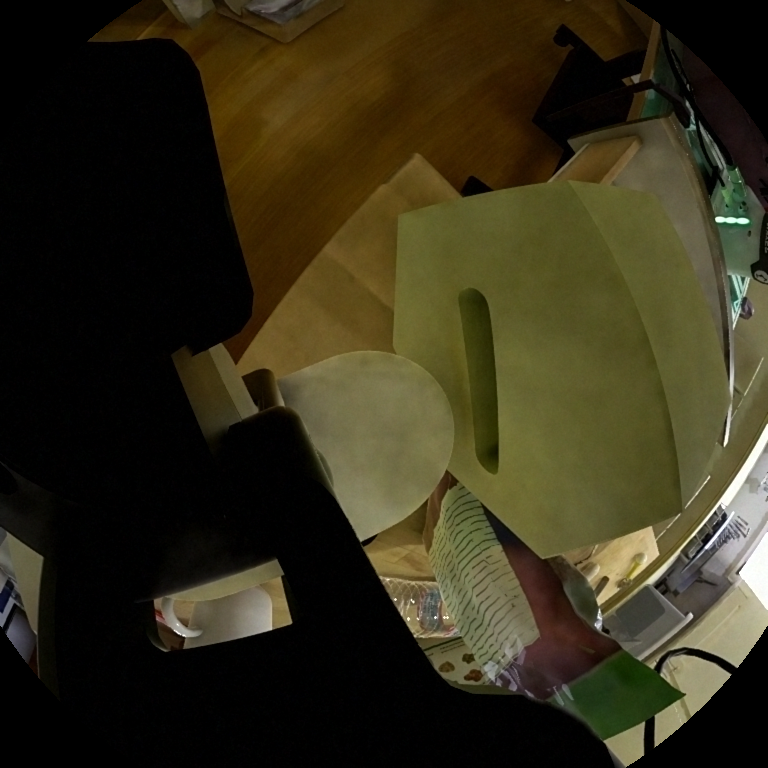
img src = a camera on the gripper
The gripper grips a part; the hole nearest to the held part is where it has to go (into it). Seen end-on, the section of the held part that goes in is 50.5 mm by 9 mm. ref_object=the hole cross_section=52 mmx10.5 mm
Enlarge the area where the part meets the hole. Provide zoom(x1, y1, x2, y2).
zoom(250, 220, 580, 550)
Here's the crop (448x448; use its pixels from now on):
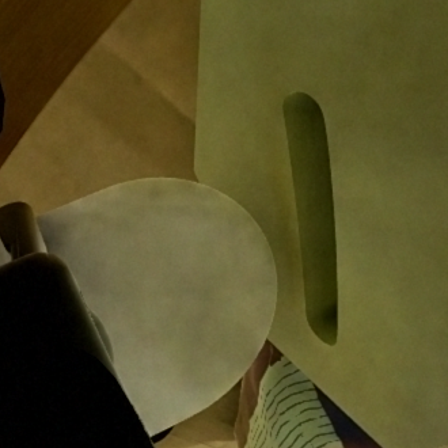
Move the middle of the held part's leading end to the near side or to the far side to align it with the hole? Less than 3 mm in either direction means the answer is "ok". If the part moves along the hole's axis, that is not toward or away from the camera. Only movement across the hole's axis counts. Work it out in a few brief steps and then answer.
Leading end at (270, 261), hole at (316, 237)
Gap along the axis ≈ 5.2 mm
Pushed straight in, it lands at (291, 250)
Its miss has a component of 28.1 px to the far side
Scale that way ≈ 2.62 px/mm
Offset = 28.1 / 2.62 = 10.7 mm
Final answer: Near side
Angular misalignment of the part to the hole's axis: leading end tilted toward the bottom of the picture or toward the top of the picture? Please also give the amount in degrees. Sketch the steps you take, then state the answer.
Leading end at (270, 261)
30 mm back along its center line: (130, 331)
If it were straight, that would be at (129, 328)
The difference has a component of 2.9 px toward the bottom of the picture
At about 5.66 px/mm, that's 2.9 / 5.66 = 0.5 mm
Its rear end leans asin(0.5 / 30) = 1° that way, so its leading end points toward the top of the picture
Final answer: Up, 1 deg
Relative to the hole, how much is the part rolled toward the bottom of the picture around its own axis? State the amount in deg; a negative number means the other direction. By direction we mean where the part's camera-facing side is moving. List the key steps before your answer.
Across its leading end, its midline runs from (263, 222) to (277, 295)
Matched to the hole, that would run from (264, 223) to (275, 294)
So it's rolled about 4° toward the top of the picture
Final answer: -4
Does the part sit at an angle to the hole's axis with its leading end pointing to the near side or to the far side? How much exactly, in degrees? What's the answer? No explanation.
Far side, 1 deg
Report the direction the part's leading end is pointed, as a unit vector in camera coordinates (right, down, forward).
[0.88, -0.39, 0.29]
